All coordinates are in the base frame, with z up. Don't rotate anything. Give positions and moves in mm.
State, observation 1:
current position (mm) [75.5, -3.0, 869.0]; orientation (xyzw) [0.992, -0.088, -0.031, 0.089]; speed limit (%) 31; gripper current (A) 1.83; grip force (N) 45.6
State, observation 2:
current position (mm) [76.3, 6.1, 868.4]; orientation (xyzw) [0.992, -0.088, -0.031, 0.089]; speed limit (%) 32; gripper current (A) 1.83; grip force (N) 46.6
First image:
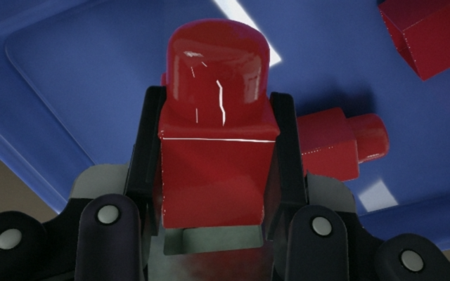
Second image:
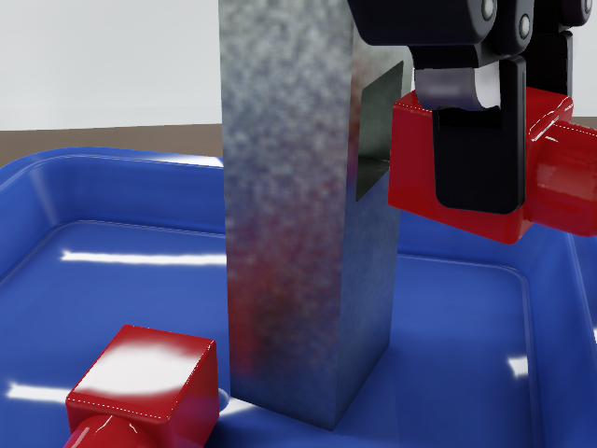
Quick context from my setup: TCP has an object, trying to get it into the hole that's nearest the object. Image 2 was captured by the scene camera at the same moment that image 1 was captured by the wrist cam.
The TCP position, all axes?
[76.3, 6.1, 868.4]
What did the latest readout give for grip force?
46.6 N
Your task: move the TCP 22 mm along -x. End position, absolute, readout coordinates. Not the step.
[54.3, 6.1, 868.4]
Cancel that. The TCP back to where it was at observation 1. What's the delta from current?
[-0.8, -9.1, 0.6]
